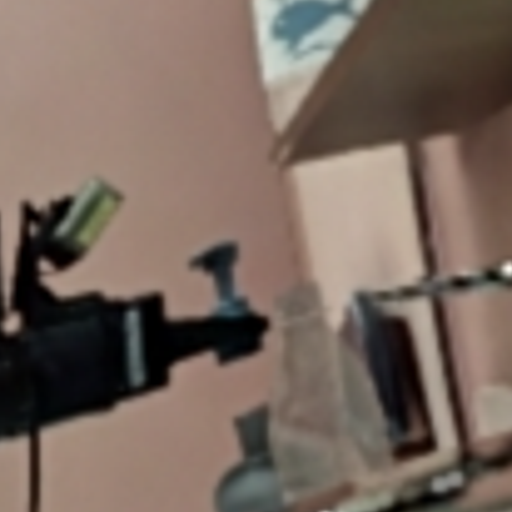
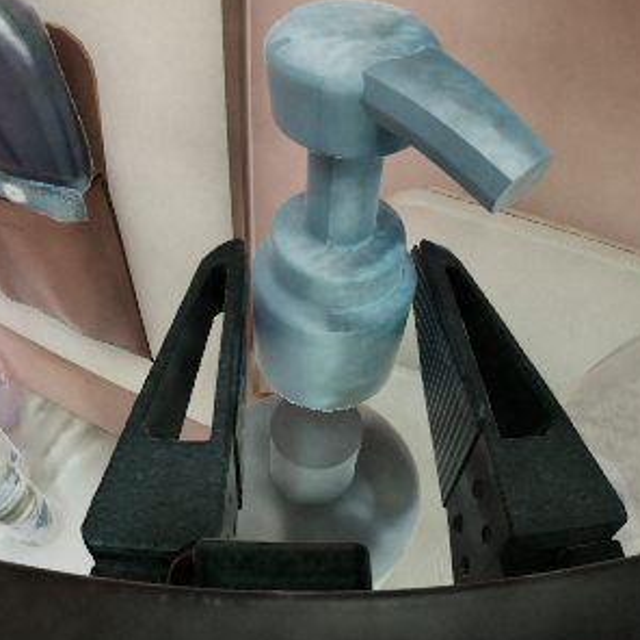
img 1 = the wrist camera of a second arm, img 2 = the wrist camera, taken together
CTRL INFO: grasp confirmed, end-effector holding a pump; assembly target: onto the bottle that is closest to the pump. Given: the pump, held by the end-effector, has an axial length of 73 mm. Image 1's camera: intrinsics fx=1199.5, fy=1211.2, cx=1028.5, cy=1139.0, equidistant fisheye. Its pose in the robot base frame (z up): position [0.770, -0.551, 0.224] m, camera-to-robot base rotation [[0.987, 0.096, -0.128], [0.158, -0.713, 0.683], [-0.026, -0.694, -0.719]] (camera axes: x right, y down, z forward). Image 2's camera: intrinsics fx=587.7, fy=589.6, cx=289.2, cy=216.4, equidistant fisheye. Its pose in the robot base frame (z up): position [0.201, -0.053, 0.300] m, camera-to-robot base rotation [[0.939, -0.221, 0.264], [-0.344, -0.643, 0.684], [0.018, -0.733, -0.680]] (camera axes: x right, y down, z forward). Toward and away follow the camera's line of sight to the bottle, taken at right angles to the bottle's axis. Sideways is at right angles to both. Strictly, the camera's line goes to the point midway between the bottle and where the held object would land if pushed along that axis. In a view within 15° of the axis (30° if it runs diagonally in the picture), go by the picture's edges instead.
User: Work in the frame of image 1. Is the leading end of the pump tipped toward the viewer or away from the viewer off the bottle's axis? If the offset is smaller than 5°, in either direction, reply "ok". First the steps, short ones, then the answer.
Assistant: If it were straight, the pump would be seen about 88° from end-on
It's seen about 88° from end-on
Its rear end leans 88 - 88 = 0°
Answer: ok
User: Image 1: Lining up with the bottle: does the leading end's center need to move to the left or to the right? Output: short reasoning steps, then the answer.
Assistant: Leading end at [241, 358], bottle at [251, 410]
Gap along the axis ≈ 32.2 mm
Pushed straight on, it lands at [253, 409]
Its miss has a component of 2.9 px to the right
Scale that way ≈ 1.72 px/mm
Offset = 2.9 / 1.72 = 1.7 mm
Answer: Left
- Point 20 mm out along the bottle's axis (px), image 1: [243, 378]
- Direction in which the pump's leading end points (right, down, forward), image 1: [0.03, 0.70, 0.71]
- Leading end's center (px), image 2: [325, 350]
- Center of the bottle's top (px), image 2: [316, 427]
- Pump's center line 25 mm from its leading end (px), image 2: [334, 270]
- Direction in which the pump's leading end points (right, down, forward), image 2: [-0.02, 0.74, 0.68]
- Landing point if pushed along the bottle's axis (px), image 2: [317, 420]
